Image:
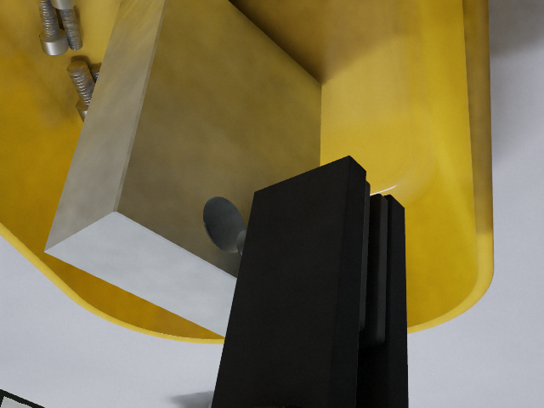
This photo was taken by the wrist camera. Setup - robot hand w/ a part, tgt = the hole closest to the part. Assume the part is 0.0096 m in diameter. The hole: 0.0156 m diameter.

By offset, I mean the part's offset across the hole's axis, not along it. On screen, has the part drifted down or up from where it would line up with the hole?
Down
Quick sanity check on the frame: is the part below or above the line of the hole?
Below
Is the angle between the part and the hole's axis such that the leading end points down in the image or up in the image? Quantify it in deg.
0 deg
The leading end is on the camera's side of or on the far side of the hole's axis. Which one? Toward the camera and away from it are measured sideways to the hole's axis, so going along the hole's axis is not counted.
far side
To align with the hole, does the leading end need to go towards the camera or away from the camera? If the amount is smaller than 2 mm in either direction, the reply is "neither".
neither
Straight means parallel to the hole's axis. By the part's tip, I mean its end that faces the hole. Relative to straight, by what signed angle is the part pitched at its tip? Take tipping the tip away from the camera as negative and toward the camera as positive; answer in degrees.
+4°
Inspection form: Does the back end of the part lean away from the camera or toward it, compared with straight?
The back end leans 4° away from the camera.
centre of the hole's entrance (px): (225, 224)
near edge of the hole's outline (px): (206, 232)
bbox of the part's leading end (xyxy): [235, 231, 259, 266]
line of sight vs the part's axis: 55 deg
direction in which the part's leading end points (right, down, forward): [-0.77, 0.37, 0.51]
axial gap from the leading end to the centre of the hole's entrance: 2.4 mm
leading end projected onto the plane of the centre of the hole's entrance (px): (241, 251)
